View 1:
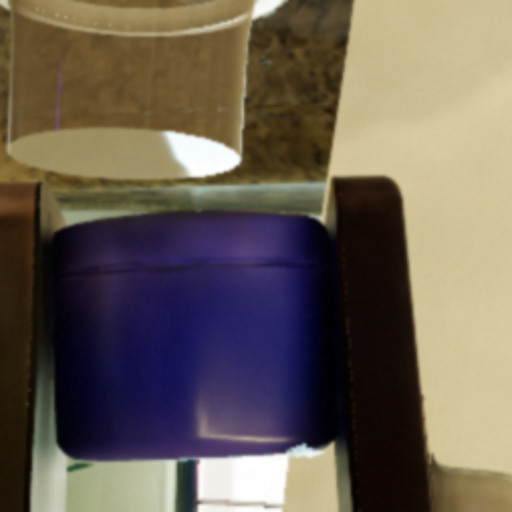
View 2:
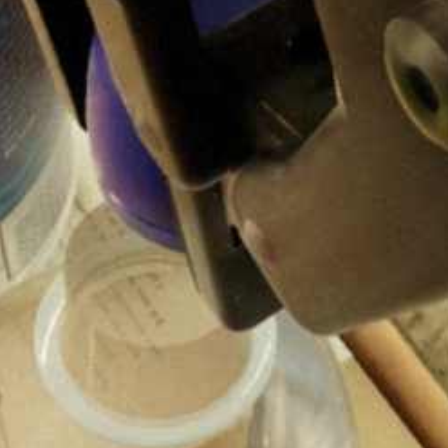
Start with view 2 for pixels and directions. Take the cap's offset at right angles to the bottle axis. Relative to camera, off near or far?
Far
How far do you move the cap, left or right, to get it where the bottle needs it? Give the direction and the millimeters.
6.6 mm left
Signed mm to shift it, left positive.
6.6 mm
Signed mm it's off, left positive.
-6.6 mm
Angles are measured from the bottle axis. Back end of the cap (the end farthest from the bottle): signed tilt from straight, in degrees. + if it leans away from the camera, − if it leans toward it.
4.5°
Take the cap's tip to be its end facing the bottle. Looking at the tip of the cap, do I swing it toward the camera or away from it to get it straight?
Away
